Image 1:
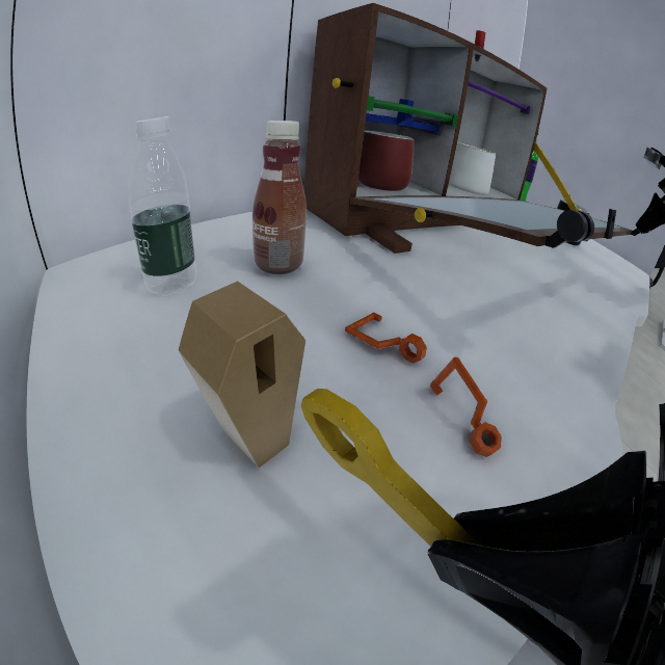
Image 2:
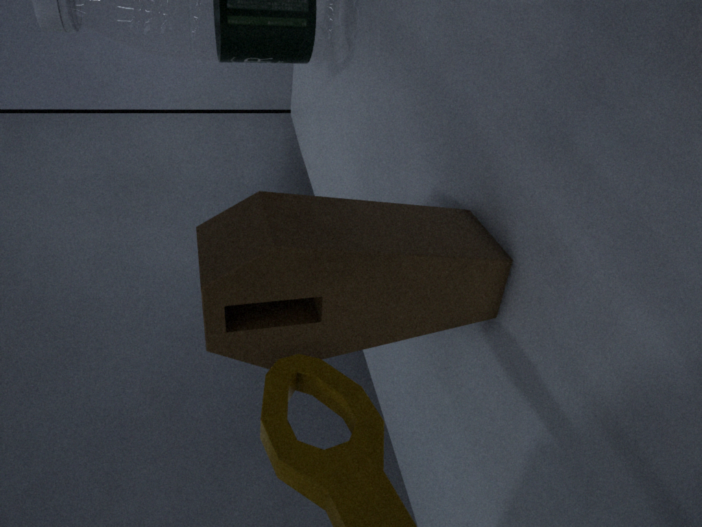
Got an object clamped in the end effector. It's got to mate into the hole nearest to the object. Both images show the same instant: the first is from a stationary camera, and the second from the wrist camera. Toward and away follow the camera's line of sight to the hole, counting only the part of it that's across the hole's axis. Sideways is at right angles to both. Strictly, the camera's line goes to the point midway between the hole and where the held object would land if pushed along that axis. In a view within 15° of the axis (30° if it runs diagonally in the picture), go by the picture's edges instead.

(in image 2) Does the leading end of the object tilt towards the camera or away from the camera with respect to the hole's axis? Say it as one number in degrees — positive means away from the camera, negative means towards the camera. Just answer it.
-5
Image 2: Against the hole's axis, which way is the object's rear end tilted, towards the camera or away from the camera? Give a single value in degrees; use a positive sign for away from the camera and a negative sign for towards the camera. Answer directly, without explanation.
+5
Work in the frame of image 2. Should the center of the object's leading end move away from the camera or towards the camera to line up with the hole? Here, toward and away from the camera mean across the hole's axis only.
Away
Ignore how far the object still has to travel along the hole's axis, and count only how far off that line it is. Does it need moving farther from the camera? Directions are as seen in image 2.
Yes.
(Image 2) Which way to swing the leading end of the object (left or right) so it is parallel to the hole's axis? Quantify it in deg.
12 degrees right
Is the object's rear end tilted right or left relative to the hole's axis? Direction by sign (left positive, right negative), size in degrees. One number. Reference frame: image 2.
-12
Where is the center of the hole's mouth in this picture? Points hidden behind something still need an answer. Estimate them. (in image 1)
[265, 365]
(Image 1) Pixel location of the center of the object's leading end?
[309, 396]
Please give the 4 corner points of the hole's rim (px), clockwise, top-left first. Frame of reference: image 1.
[253, 345], [273, 333], [275, 383], [258, 394]
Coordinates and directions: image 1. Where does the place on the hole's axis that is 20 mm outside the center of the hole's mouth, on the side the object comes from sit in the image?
[297, 392]
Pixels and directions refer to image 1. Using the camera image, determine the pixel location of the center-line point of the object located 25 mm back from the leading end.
[351, 442]
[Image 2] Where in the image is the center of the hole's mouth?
[274, 314]
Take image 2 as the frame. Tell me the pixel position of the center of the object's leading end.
[287, 365]
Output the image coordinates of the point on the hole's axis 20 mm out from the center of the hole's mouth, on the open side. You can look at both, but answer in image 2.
[285, 358]
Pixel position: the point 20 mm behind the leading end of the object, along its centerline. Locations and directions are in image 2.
[317, 420]
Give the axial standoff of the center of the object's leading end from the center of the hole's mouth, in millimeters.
25
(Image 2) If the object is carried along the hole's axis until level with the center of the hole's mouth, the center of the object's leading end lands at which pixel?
[274, 309]
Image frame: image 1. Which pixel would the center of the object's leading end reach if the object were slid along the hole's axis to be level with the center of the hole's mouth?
[268, 363]
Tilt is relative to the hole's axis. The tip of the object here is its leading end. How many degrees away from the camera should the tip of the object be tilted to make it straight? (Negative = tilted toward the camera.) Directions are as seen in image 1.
9°
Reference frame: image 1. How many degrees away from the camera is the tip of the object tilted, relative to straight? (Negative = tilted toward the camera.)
-9°
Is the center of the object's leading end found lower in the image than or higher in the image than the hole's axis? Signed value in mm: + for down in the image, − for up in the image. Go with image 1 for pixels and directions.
-2
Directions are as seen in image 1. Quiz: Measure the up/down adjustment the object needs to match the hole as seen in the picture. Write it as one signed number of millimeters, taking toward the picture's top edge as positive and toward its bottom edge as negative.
-2 mm
